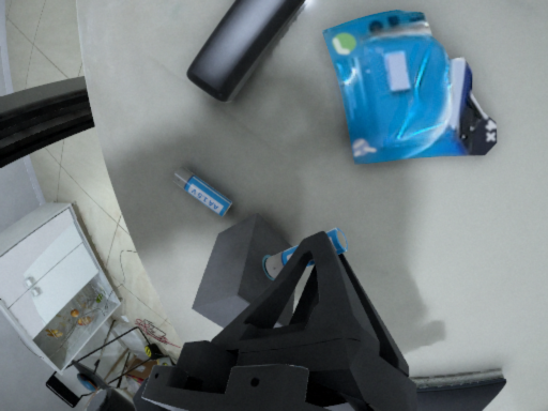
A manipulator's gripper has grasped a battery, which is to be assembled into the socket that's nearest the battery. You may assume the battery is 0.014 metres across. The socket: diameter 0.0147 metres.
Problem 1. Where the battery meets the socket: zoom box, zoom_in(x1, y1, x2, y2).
zoom_in(220, 230, 330, 340)
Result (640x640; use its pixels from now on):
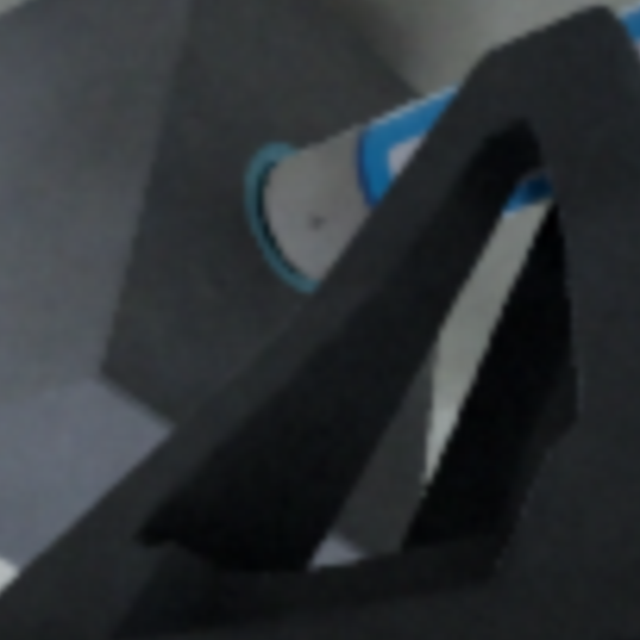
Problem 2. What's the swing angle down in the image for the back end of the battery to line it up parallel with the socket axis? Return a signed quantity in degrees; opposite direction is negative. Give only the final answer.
0.5
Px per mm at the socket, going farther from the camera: 5.0
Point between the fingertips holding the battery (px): (596, 84)
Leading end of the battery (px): (298, 223)
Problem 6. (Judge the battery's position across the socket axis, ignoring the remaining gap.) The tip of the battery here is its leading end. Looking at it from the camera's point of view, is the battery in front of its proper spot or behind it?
front
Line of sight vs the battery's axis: 54.3°
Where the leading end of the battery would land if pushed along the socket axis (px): (254, 240)
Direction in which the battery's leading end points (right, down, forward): [-0.76, 0.42, 0.49]
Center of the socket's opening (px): (298, 218)
